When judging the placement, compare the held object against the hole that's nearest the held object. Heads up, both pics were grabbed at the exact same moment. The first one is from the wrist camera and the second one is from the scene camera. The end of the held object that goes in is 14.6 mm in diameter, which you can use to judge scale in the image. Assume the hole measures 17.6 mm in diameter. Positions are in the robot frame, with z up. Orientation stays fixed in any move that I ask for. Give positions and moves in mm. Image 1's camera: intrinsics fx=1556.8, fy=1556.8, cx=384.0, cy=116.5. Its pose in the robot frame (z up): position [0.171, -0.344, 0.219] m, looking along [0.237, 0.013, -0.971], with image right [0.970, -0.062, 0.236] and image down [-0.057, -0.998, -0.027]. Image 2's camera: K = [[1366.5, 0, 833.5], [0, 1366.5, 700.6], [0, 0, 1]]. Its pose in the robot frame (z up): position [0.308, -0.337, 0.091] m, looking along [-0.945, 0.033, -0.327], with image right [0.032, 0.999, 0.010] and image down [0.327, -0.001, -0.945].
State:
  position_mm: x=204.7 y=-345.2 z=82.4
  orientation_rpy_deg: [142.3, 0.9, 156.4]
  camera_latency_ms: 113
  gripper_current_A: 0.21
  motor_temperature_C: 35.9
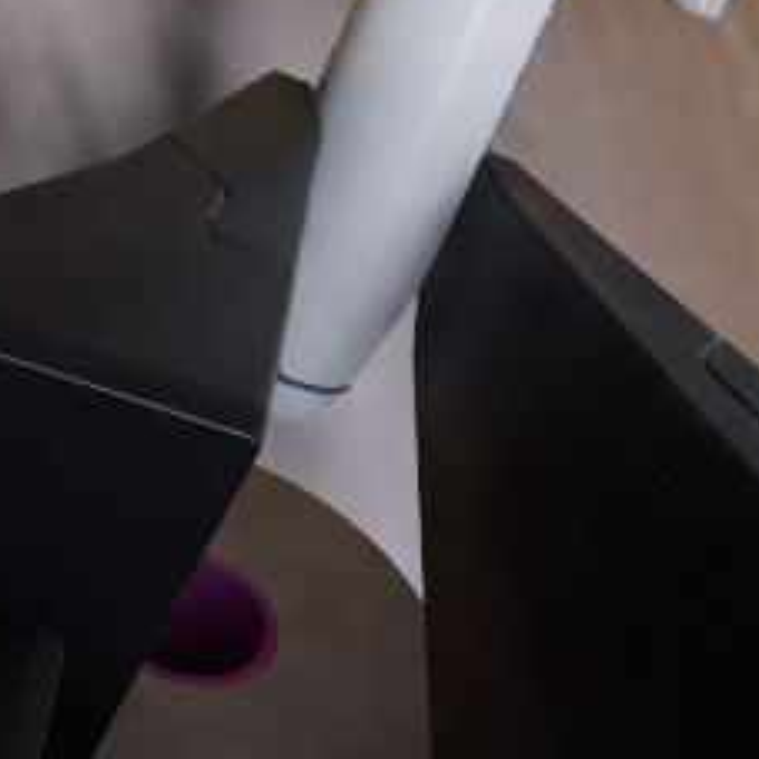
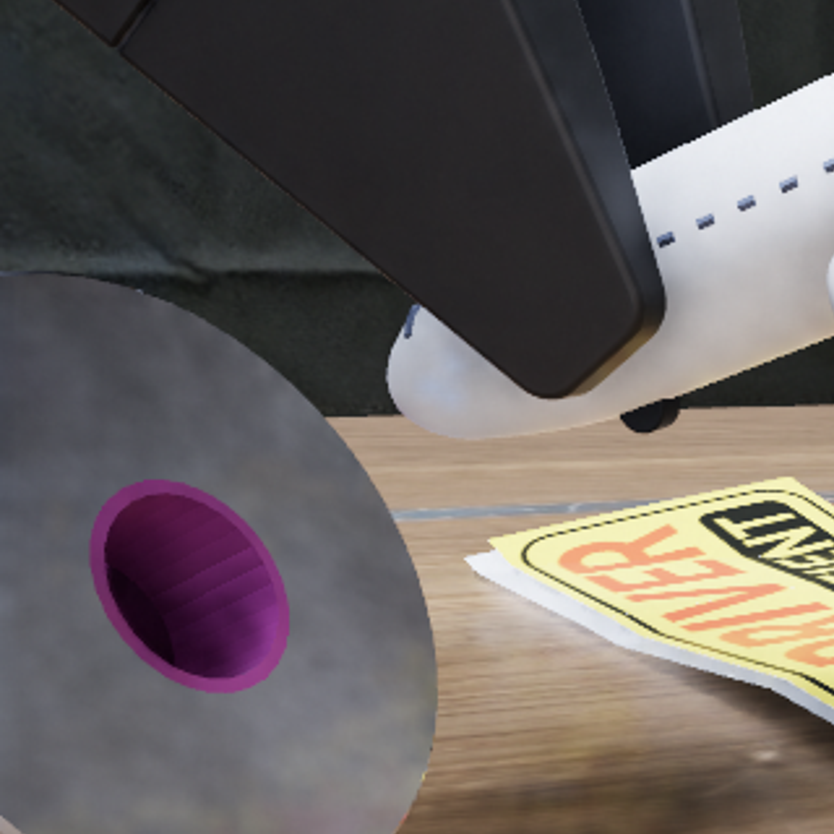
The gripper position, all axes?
x=204.7 y=-345.2 z=82.4

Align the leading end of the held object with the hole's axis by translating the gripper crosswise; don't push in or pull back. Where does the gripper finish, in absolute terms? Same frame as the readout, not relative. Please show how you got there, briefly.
Now at x=204.7 y=-345.2 z=82.4
Move by x=1.8 y=2.1 z=-5.4
x: 204.7 + 1.8 = 206.5
y: -345.2 + 2.1 = -343.1
z: 82.4 - 5.4 = 77.0
Answer: x=206.5 y=-343.1 z=77.0

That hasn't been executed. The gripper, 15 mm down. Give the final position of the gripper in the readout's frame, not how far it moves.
x=204.7 y=-345.2 z=67.4
